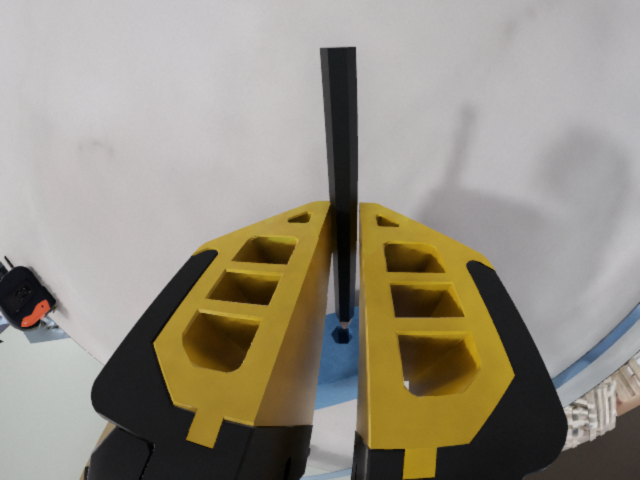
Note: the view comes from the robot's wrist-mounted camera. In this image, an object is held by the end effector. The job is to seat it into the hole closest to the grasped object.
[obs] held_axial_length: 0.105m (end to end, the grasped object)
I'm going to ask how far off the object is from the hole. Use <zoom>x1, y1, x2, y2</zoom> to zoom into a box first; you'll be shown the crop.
<zoom>290, 270, 390, 370</zoom>
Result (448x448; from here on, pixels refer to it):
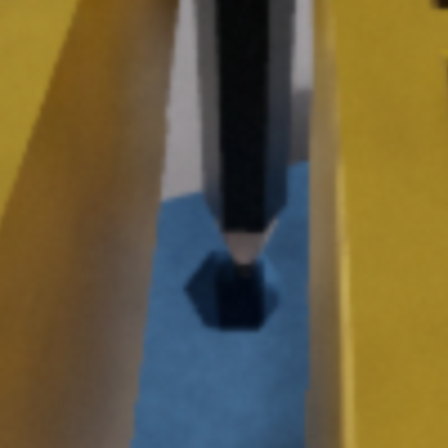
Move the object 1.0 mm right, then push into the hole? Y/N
No. That move goes the wrong way. Tilt the object's back end 4 degrees towards the camera, pivoting on its leading end. Move the object 1.0 mm left. Then slide it straight in.
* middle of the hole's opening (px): (235, 289)
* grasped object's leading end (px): (244, 274)
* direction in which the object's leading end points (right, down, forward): [0.07, 0.75, 0.66]
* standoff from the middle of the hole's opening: 2.4 mm
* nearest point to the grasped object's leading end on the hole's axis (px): (234, 278)
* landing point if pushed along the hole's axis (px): (245, 285)
